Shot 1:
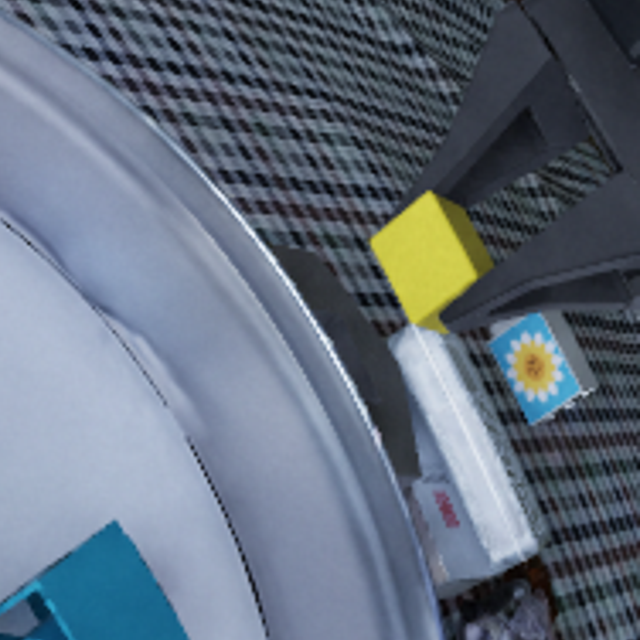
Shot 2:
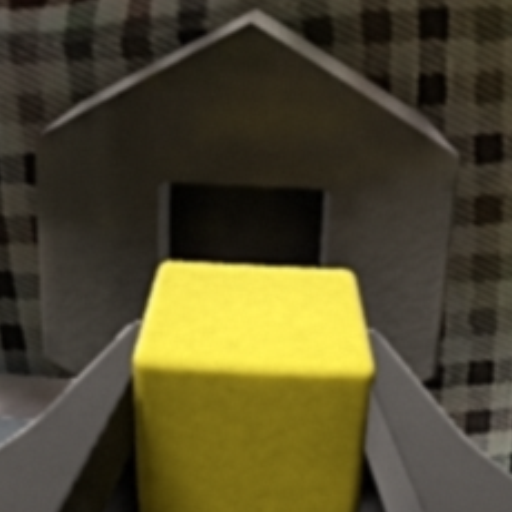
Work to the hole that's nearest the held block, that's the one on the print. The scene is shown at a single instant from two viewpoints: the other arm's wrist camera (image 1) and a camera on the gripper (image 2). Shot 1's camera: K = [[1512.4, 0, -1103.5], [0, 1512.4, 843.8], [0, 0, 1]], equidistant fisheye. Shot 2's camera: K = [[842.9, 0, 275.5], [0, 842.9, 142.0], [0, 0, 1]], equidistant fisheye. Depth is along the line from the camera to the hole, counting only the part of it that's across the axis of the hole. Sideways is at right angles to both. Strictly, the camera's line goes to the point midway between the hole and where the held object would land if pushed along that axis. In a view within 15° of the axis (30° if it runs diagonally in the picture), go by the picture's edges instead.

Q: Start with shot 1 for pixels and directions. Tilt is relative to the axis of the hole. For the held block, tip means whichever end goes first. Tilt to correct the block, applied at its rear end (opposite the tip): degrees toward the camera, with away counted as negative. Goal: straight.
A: 4°

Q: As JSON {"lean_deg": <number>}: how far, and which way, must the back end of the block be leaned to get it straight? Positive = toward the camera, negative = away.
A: {"lean_deg": 4}

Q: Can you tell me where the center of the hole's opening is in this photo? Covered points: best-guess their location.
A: (339, 355)

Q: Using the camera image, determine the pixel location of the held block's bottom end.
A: (406, 289)

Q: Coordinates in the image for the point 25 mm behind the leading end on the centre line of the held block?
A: (465, 243)

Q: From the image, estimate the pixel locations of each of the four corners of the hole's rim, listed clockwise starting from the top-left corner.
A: (292, 305), (339, 313), (383, 404), (338, 399)

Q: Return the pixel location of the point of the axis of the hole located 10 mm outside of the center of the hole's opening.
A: (361, 338)

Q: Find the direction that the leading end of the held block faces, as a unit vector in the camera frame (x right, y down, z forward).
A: [-0.10, 0.29, 0.95]

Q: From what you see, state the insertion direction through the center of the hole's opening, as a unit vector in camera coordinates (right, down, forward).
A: [-0.04, 0.28, 0.96]

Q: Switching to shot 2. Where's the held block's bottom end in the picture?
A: (253, 347)

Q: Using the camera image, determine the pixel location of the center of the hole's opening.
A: (241, 265)

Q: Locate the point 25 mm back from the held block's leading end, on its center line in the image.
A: (247, 450)

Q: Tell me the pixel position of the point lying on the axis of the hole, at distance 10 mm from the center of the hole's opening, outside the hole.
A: (239, 286)

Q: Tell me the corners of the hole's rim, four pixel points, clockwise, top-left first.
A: (158, 181), (330, 189), (320, 343), (158, 336)

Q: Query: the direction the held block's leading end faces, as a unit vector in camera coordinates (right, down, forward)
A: [0.01, -0.28, 0.96]

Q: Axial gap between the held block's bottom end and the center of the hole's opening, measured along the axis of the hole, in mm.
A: 32.7 mm

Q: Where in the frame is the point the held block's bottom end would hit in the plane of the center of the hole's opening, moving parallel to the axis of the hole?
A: (258, 267)

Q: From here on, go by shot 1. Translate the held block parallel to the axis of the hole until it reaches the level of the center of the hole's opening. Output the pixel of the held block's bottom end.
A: (334, 345)
